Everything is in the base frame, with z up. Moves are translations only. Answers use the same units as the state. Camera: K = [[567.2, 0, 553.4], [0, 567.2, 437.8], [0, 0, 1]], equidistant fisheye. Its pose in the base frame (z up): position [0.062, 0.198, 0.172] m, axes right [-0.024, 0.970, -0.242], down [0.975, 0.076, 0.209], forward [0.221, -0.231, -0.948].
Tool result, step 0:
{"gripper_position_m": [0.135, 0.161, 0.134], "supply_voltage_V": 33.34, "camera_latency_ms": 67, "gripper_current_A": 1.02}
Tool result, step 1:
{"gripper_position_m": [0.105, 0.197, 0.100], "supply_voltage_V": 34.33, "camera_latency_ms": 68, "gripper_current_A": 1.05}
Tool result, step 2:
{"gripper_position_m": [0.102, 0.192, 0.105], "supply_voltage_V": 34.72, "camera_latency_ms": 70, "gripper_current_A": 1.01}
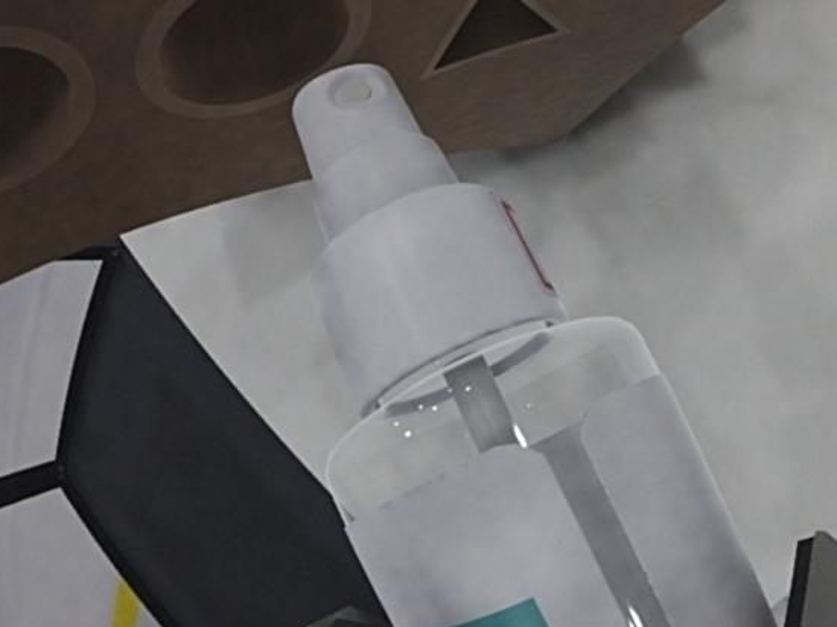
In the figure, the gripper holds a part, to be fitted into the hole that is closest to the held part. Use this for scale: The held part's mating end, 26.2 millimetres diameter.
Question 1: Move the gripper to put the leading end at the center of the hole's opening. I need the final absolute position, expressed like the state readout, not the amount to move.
[0.089, 0.175, 0.107]

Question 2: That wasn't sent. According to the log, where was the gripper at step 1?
[0.105, 0.197, 0.100]
